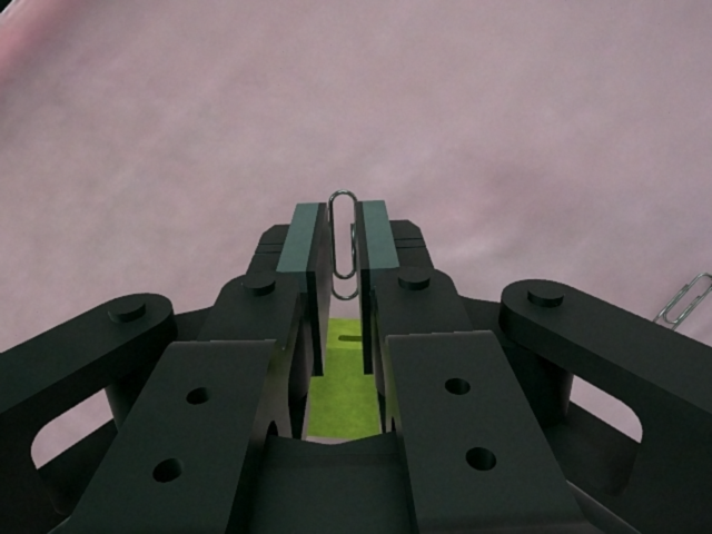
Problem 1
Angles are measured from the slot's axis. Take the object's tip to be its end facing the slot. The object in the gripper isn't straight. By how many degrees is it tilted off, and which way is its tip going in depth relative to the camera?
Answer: 3°, tip toward the camera
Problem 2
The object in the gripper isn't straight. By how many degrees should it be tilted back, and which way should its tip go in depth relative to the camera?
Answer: 3°, tip away from the camera
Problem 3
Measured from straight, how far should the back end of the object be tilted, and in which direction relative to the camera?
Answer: 3°, toward the camera
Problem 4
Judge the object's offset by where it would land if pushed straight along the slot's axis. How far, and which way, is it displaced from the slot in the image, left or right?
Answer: 2.1 mm left
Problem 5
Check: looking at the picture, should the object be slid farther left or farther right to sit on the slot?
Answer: Farther right
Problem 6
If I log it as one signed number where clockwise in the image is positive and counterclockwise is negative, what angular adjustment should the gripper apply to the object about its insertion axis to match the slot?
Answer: 9°
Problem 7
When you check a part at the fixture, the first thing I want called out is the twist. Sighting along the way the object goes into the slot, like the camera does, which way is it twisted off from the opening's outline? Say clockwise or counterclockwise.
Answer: counterclockwise
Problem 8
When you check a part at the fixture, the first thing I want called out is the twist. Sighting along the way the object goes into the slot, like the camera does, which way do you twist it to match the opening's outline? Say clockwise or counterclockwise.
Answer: clockwise
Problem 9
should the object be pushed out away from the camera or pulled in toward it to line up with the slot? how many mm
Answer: pushed out away from the camera, 6.7 mm
